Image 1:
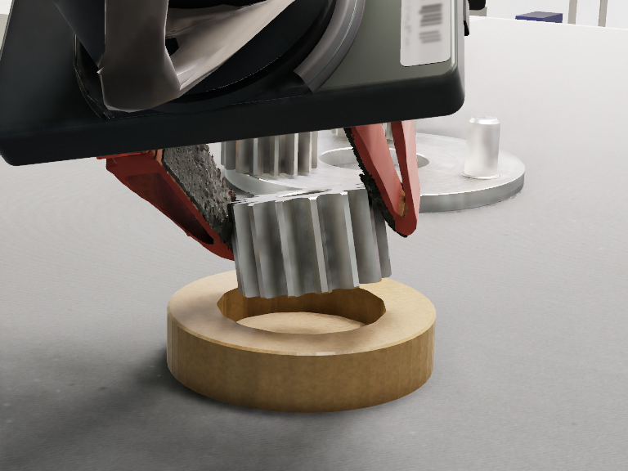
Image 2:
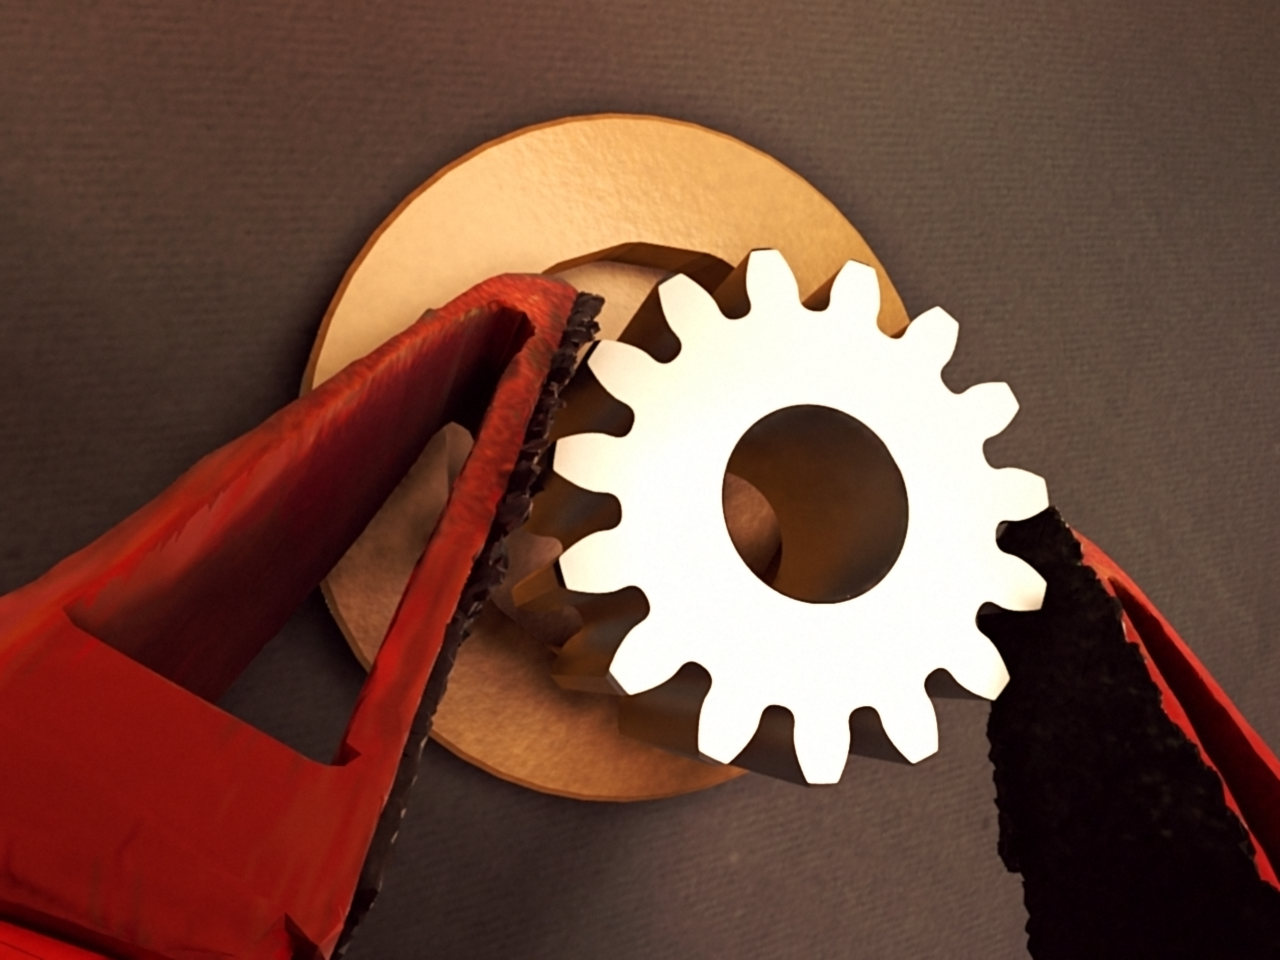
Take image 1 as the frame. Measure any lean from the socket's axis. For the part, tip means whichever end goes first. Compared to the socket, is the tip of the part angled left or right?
Right.
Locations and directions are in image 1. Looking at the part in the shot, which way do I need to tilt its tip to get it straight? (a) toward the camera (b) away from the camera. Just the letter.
b
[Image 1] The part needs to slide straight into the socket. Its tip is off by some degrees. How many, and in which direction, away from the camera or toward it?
10 degrees, toward the camera.
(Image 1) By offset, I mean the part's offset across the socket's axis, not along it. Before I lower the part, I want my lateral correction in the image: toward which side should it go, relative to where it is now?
The left.
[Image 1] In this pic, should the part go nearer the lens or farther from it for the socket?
Farther
